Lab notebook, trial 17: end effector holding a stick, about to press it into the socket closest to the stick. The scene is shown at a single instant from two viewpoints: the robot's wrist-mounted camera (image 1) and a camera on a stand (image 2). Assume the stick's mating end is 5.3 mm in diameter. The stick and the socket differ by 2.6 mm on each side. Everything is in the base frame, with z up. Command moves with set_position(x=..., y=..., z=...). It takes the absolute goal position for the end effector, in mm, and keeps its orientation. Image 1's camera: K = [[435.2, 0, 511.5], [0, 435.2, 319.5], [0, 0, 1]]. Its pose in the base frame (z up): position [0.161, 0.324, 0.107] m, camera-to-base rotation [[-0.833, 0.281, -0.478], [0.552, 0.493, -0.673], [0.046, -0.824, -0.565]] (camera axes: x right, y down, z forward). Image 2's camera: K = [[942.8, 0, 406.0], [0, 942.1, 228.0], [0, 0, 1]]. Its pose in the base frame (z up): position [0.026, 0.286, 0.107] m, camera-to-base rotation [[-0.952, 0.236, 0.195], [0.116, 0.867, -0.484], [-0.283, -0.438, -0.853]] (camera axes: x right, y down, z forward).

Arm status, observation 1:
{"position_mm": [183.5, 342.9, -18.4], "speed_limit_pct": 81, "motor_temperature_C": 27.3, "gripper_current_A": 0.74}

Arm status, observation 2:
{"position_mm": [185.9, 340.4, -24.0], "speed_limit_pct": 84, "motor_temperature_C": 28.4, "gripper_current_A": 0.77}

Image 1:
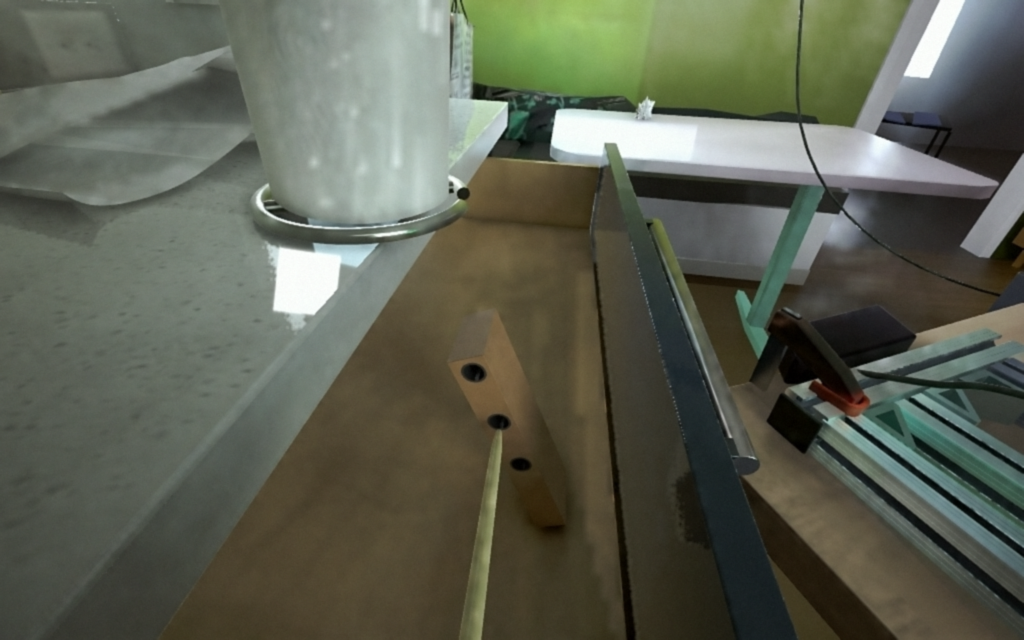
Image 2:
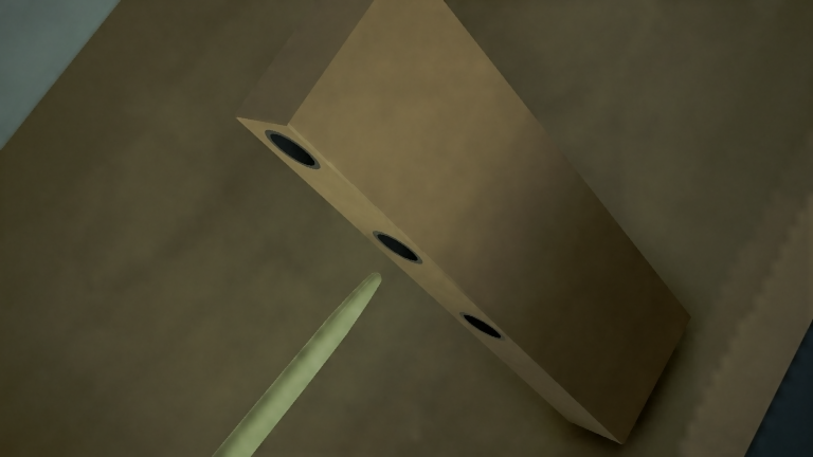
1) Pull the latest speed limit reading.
84%

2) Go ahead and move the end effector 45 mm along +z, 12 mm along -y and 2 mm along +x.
set_position(x=187.9, y=328.4, z=21.0)

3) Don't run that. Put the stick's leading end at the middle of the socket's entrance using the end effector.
set_position(x=181.5, y=333.6, z=-26.4)
